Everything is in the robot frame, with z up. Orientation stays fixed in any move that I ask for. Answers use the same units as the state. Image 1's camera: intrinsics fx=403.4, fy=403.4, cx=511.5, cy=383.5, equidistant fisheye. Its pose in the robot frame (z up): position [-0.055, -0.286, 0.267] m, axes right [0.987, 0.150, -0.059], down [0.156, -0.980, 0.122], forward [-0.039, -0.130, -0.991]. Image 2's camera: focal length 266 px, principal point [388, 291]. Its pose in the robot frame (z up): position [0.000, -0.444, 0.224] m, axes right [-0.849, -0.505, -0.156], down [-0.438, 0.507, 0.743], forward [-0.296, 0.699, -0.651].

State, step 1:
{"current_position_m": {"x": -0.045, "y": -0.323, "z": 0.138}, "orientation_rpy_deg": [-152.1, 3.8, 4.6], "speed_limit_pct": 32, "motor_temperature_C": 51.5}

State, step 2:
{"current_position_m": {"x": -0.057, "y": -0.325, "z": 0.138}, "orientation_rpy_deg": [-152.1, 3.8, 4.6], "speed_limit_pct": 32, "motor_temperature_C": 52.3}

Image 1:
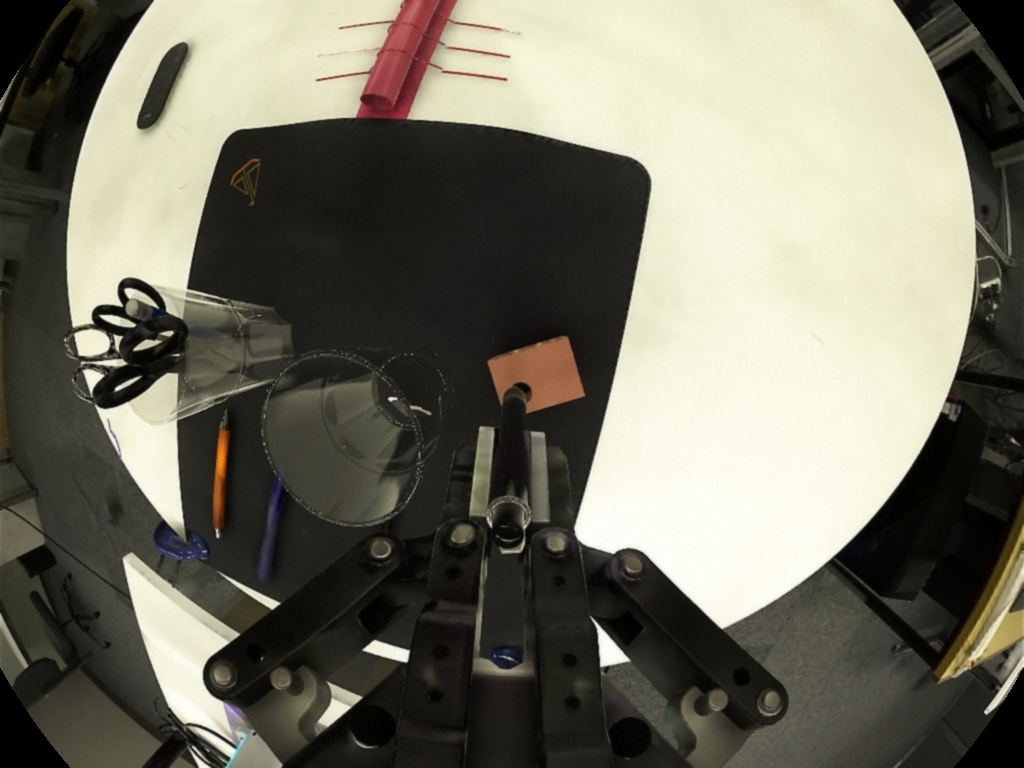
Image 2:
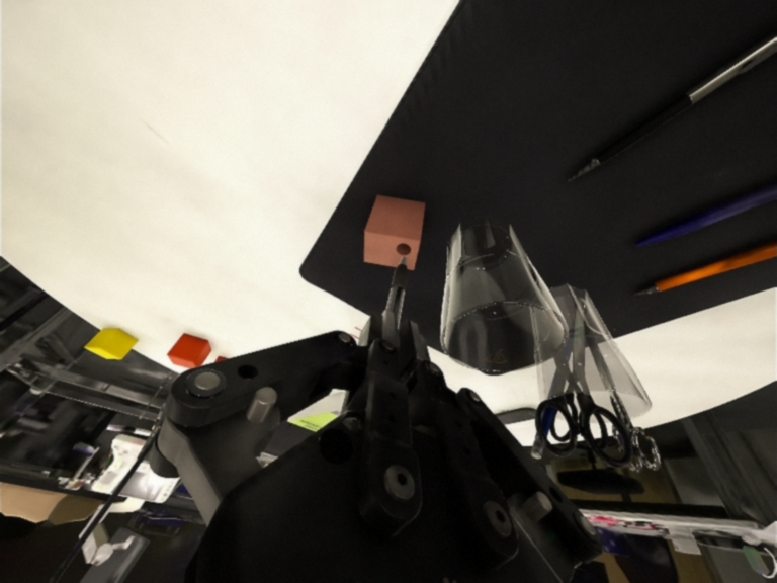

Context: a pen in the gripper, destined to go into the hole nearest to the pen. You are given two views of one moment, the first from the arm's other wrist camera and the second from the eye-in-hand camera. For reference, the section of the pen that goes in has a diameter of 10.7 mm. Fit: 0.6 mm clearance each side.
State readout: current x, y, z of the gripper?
{"x": -0.057, "y": -0.325, "z": 0.138}
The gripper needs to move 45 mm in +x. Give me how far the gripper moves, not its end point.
{"x": 0.045, "y": 0.000, "z": 0.000}
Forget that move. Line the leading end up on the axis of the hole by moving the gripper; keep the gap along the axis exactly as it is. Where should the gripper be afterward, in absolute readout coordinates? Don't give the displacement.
{"x": -0.054, "y": -0.328, "z": 0.138}
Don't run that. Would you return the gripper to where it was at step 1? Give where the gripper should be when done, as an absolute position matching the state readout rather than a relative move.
{"x": -0.045, "y": -0.323, "z": 0.138}
